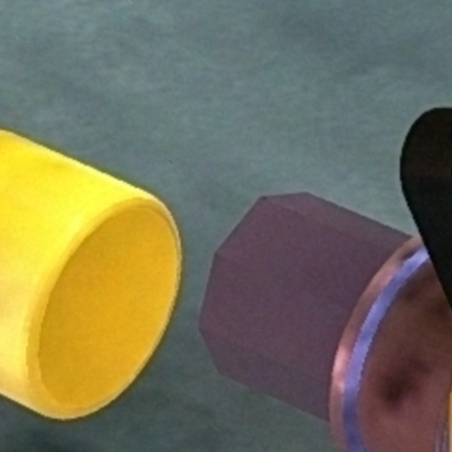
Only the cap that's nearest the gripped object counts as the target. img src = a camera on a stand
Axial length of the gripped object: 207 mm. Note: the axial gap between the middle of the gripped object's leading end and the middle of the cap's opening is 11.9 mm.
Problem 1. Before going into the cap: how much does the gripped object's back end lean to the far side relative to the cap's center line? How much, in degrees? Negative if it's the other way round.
-1
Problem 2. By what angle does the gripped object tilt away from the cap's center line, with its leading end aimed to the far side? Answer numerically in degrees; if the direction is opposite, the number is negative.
1
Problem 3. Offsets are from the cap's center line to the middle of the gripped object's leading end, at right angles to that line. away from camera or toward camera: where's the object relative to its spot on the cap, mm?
away from camera, 9.8 mm
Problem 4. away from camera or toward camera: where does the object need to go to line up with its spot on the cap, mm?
toward camera, 9.8 mm
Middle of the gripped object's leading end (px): [261, 281]
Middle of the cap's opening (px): [108, 309]
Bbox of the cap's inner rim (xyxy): [38, 209, 176, 406]
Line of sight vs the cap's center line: 57°
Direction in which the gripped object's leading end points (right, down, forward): [-0.80, -0.35, 0.49]
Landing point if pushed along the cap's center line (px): [185, 246]
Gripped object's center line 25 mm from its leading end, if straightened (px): [423, 357]
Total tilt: 1°
